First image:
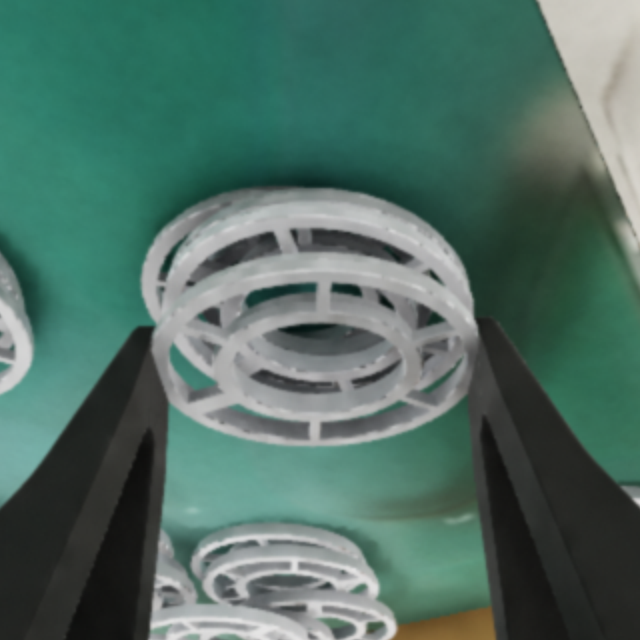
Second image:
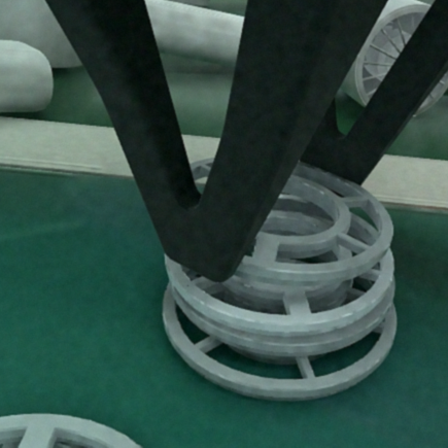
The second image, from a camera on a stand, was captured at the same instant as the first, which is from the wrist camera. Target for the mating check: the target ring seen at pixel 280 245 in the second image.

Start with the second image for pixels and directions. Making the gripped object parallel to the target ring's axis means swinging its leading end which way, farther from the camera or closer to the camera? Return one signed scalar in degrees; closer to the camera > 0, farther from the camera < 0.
-1

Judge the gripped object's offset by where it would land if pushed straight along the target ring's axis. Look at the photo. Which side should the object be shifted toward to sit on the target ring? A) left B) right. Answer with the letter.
B

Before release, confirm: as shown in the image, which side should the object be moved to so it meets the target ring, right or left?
Right

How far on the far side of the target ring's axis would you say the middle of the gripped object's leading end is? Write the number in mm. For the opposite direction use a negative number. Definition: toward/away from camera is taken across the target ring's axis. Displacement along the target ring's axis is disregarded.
1

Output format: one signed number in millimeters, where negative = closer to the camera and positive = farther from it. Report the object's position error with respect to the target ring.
1

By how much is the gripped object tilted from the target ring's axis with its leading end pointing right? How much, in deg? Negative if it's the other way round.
-5

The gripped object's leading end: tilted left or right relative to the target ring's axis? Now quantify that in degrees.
5° left
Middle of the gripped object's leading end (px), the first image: [318, 349]
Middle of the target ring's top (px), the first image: [319, 328]
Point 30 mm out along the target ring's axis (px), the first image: [307, 494]
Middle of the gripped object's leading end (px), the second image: [275, 219]
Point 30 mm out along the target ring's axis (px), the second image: [292, 123]
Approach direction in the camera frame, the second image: [-0.08, 0.88, 0.48]
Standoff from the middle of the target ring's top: 6 mm
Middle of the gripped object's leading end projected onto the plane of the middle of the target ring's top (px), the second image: [273, 241]
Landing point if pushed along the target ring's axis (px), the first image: [320, 320]

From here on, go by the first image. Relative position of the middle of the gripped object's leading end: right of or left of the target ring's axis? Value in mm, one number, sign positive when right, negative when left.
0
